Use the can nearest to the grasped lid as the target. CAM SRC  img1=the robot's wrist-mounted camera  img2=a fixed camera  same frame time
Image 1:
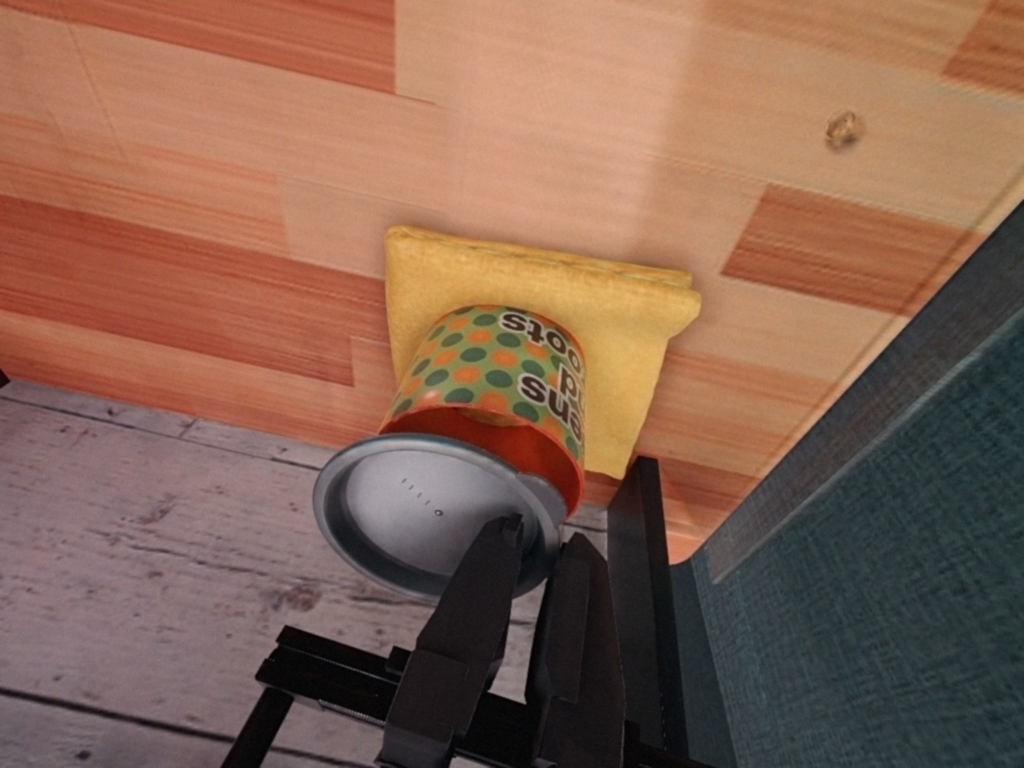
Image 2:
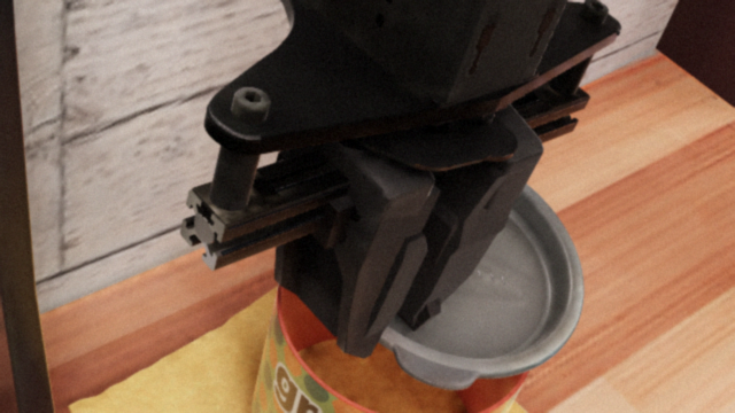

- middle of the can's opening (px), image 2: (408, 311)
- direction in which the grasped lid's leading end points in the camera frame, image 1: [0.13, -0.55, 0.83]
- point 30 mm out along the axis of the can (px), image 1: (451, 581)
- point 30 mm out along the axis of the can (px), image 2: (439, 225)
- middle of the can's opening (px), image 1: (475, 482)
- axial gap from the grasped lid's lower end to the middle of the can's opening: 12.9 mm
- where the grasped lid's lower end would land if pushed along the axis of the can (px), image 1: (451, 477)
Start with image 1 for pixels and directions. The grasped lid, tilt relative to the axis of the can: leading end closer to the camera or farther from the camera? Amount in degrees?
8° farther
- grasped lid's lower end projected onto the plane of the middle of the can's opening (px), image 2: (429, 299)
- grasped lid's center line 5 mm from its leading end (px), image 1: (435, 529)
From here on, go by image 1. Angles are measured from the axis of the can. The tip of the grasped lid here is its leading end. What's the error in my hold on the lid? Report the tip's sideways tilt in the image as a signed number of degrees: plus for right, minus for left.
2°
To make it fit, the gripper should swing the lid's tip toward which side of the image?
Left
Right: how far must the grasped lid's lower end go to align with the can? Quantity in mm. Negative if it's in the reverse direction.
7.2
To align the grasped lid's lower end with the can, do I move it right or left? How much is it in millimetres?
7.2 mm right
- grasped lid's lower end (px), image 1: (440, 514)
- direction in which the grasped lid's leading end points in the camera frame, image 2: [-0.30, 0.61, 0.73]
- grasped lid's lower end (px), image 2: (443, 264)
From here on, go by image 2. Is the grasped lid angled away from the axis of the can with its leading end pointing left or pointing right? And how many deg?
7° left
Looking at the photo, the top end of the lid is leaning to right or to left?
right
